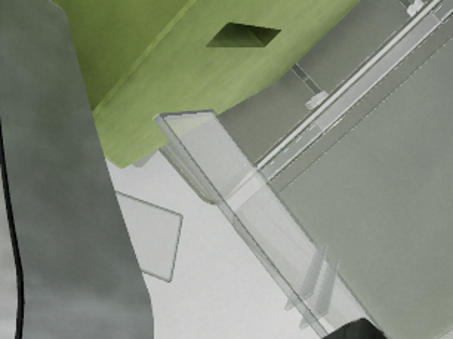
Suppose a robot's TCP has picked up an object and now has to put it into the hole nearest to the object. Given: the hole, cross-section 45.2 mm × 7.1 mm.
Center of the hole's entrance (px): [249, 37]
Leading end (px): [187, 113]
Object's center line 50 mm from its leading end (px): [305, 268]
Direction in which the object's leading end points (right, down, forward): [-0.60, -0.79, 0.11]
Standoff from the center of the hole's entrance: 1.8 mm
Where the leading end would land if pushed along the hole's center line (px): [182, 107]
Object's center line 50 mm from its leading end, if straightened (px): [316, 258]
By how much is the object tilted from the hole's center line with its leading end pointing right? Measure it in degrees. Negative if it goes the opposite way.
4
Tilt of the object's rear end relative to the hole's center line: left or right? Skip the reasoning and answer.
Left
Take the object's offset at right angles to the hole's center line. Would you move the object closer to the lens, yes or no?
Yes
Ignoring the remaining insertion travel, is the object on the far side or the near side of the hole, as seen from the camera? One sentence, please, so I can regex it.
It is on the far side.
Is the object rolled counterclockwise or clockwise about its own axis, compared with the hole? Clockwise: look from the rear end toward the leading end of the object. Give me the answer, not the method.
Clockwise
